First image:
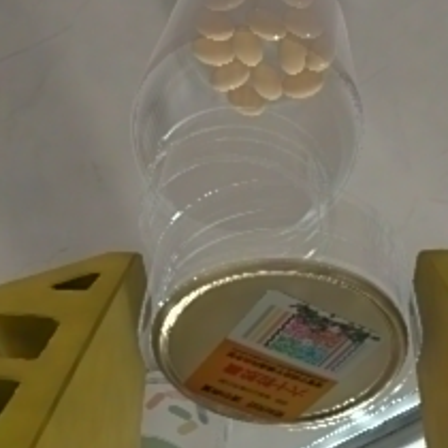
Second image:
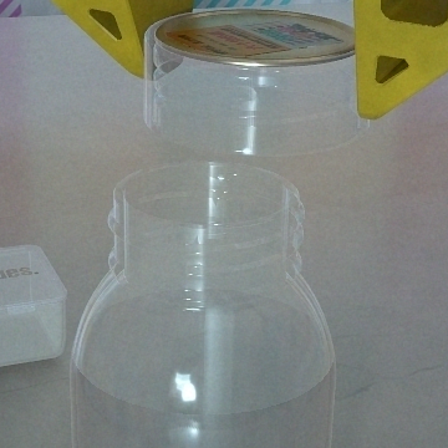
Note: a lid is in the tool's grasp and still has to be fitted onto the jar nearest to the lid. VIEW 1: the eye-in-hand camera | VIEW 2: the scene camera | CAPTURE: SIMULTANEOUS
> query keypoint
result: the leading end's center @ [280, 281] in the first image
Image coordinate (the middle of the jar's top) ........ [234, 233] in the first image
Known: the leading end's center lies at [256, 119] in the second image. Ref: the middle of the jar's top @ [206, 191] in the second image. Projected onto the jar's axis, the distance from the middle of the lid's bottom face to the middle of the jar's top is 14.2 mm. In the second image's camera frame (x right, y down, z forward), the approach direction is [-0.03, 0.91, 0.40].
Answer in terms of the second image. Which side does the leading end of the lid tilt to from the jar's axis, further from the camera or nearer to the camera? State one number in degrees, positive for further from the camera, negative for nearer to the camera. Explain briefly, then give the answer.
If it were straight, the lid would be seen about 72° from end-on
It's seen about 72° from end-on
Its rear end leans 72 - 72 = 0°
=> 0

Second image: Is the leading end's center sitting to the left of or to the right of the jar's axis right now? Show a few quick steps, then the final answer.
Leading end at [256, 119], jar at [206, 191]
Gap along the axis ≈ 14.2 mm
Pushed straight on, it lands at [253, 195]
Its miss has a component of 46.8 px to the right
Scale that way ≈ 5.62 px/mm
Offset = 46.8 / 5.62 = 8.3 mm
=> right
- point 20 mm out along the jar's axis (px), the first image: [224, 317]
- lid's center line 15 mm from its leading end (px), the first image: [279, 356]
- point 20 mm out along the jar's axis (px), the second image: [209, 82]
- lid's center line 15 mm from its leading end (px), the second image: [259, 33]
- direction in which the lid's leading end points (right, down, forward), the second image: [-0.03, 0.91, 0.41]
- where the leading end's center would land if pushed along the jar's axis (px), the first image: [282, 224]
